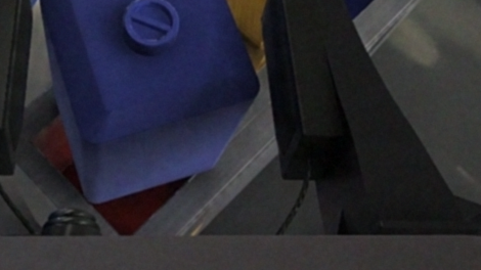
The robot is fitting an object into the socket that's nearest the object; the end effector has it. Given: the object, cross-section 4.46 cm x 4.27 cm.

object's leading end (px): (134, 125)
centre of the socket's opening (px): (129, 141)
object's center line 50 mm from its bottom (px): (143, 68)
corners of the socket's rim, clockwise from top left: (30, 141), (133, 50), (228, 142), (125, 241)
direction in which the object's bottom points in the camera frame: [-0.04, 0.36, 0.93]
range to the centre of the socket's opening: 23.7 cm
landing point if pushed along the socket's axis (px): (134, 128)

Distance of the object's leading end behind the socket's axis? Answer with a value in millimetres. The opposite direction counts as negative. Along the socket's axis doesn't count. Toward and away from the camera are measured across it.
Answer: +4.8

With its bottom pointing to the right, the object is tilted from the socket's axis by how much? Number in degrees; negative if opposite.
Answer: -1

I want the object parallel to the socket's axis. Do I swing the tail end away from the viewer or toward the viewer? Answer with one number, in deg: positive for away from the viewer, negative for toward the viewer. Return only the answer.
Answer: 0

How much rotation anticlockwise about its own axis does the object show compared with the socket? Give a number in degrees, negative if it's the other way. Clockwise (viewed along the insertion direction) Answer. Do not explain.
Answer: -26

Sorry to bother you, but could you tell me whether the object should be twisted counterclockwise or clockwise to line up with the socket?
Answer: Counterclockwise
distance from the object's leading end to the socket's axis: 4.9 mm
